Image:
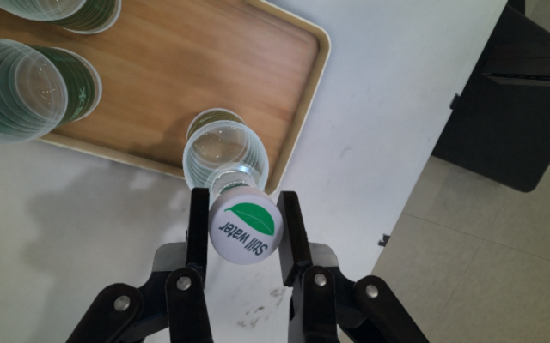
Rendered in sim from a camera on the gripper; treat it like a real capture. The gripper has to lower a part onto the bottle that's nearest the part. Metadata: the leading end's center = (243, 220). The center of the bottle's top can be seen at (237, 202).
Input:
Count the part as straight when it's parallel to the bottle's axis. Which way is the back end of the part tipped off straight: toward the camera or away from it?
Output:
The back end is tipped toward the camera.
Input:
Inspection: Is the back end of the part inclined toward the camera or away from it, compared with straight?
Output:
The back end is inclined 9° toward the camera.
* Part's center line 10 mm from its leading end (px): (246, 226)
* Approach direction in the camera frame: [-0.22, -0.29, 0.93]
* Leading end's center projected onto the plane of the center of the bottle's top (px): (237, 202)
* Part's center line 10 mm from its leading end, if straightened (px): (246, 230)
